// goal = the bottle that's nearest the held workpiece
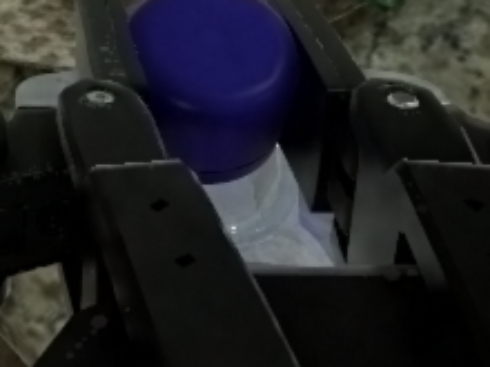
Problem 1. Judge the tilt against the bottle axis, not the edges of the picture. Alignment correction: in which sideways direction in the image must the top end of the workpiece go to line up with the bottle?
Left
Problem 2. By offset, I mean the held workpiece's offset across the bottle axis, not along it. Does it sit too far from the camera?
No.
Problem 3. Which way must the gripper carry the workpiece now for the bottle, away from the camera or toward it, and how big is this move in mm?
Away from the camera, 4.8 mm.
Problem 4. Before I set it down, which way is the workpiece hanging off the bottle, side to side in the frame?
Left
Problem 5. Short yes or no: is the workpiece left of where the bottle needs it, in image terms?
Yes
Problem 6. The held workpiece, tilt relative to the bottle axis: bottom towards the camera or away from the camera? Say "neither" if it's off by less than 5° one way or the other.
towards
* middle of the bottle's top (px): [213, 137]
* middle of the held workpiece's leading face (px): [195, 112]
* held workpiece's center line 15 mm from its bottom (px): [207, 60]
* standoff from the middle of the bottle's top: 0.0227 m
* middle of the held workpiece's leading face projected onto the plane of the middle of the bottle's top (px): [208, 161]
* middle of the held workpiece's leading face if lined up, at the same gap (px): [201, 86]
